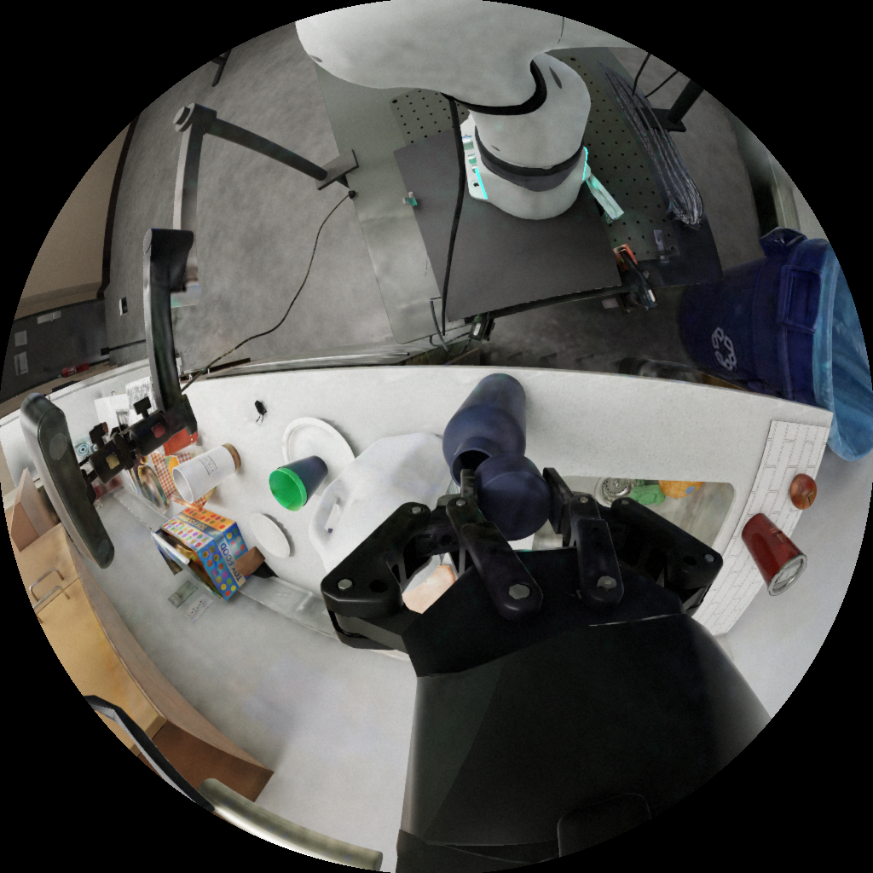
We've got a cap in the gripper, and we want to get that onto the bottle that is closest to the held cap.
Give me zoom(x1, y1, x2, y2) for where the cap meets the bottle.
zoom(400, 380, 580, 560)
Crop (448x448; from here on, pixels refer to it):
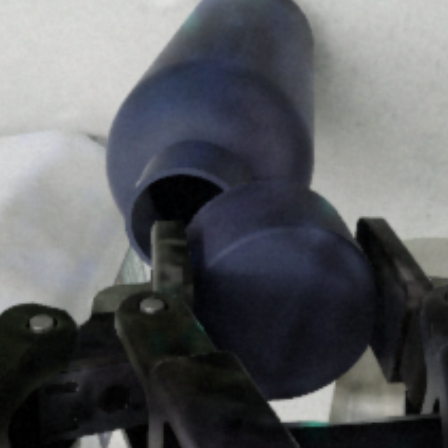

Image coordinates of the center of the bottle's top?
(185, 226)

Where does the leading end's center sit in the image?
(264, 262)

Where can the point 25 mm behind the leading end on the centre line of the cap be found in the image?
(281, 315)

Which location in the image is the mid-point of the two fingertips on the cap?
(267, 254)

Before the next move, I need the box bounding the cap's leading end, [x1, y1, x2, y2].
[175, 178, 350, 337]

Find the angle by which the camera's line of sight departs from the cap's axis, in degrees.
28°

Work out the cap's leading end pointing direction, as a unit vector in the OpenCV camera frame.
[0.06, -0.29, 0.96]

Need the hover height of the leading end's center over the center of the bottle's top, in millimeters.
33.3 mm

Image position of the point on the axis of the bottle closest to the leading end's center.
(163, 287)

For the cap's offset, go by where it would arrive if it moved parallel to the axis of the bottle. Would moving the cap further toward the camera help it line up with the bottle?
No

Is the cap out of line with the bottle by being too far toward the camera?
Yes

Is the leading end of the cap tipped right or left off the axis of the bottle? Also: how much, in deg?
Left, 12°

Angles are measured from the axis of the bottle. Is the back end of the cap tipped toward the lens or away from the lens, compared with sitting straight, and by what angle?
Toward the lens, 7°

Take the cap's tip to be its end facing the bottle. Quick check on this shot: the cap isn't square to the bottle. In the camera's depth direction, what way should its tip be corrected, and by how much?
Toward the camera, 7°

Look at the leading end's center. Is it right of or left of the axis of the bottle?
Right

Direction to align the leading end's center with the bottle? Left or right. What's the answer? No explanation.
Left
